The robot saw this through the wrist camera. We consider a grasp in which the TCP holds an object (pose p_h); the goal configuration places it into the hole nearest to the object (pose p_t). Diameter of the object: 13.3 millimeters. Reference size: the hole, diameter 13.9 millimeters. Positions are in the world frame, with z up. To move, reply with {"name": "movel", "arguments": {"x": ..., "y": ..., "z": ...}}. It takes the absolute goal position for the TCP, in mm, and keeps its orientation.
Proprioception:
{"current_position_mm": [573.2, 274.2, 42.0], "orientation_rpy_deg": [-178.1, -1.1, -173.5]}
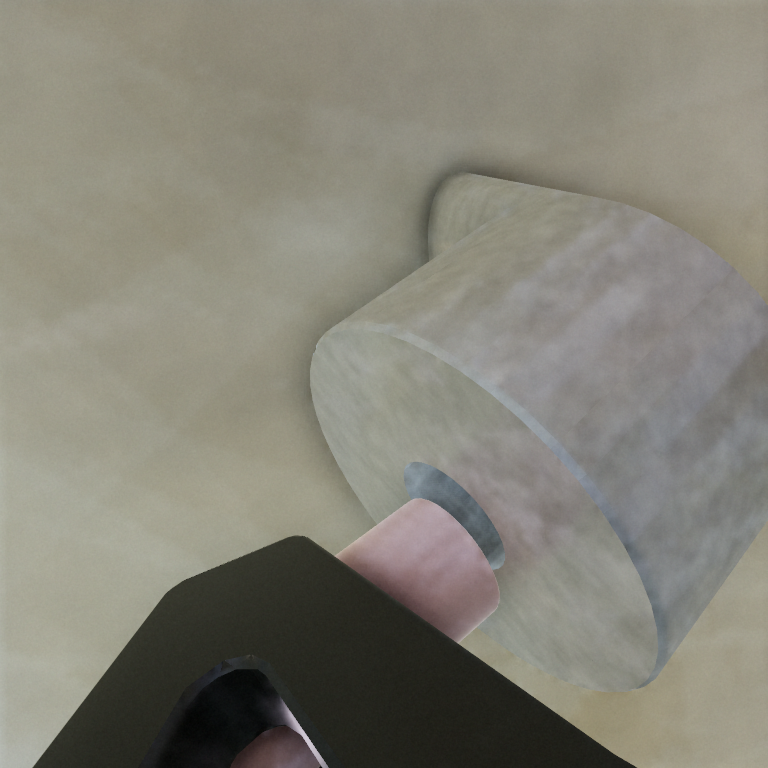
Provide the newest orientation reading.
[-178.1, -1.1, -173.5]
